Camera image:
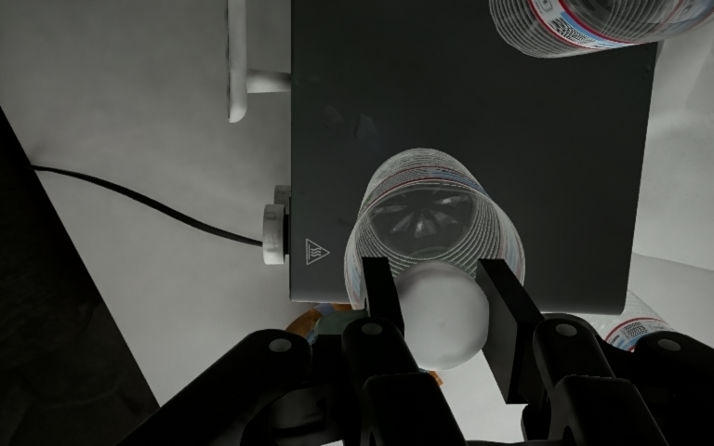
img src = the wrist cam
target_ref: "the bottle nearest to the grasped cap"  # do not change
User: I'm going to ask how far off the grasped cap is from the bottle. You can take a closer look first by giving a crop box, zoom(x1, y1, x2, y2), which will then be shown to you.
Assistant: zoom(300, 170, 540, 410)
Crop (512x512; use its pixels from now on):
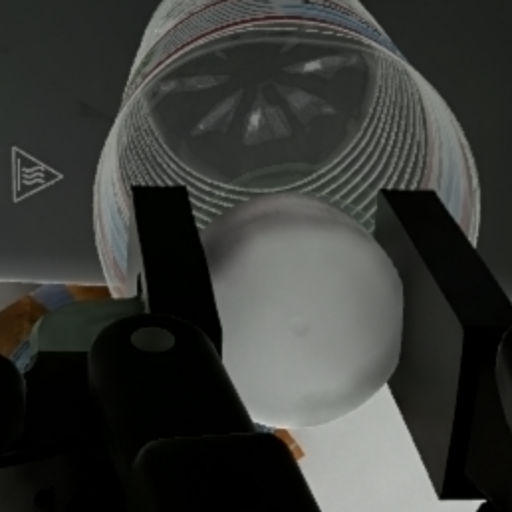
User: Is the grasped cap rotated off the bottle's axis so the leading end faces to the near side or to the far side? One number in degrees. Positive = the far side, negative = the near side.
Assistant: 1
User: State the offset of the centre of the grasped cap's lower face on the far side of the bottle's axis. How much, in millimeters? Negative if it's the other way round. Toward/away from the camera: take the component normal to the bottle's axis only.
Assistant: -4.3
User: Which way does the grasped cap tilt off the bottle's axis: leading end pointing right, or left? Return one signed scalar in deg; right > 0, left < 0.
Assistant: -8
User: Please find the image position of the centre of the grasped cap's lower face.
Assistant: (282, 297)
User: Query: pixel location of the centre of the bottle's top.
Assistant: (298, 292)
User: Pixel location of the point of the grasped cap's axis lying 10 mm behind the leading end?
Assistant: (297, 323)
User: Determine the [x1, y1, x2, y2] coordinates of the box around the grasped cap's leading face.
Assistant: [175, 192, 388, 399]
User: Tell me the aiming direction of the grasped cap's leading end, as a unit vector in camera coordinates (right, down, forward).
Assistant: [-0.06, -0.17, 0.98]
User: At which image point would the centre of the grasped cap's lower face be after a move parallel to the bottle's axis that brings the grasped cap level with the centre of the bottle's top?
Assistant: (278, 265)
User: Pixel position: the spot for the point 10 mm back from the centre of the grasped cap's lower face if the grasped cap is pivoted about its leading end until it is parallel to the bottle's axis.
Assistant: (286, 327)
